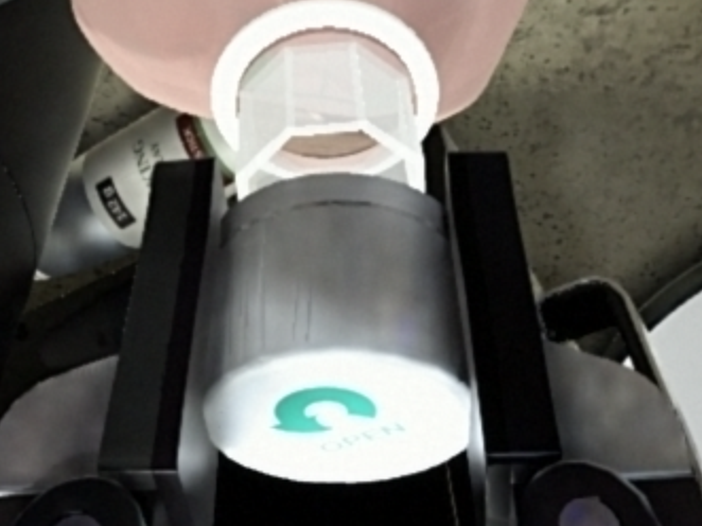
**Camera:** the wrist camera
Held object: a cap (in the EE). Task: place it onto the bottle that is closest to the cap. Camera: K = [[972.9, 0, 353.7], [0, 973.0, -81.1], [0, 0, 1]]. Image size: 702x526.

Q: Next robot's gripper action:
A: Tilt the cap's back end 4 degrees right and 11 degrees towards the camera, pivoting on its leading end. Shift the cap 3.8 mm towards the camera. Then guide it straight on.
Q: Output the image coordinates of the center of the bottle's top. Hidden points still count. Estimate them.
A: [332, 198]
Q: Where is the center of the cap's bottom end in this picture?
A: [338, 251]
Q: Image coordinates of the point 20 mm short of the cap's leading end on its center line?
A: [338, 416]
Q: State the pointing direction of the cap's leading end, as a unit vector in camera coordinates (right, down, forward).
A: [-0.01, -0.61, 0.79]
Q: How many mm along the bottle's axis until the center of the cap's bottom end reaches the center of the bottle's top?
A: 5.2 mm
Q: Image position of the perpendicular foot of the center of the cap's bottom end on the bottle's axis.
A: [335, 228]
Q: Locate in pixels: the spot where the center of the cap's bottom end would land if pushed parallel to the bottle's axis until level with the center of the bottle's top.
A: [336, 221]
